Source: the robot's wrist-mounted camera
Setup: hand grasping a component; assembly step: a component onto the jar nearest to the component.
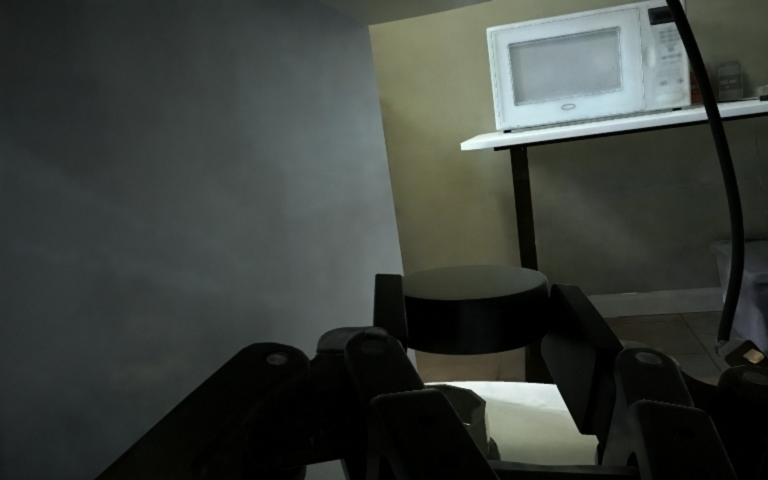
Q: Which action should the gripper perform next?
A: Tilt the component's top 3° left, pivoting on its lower end. Shift the component 16.7 mm left and 0.8 mm away from the camera. Then guide it straight on.
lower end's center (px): (469, 329)
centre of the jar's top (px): (420, 411)
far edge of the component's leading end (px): (462, 308)
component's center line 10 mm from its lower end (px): (466, 295)
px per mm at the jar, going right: 3.4
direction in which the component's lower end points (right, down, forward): [0.08, 0.98, 0.15]
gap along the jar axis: 23.3 mm
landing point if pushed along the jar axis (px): (478, 406)
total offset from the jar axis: 16.8 mm
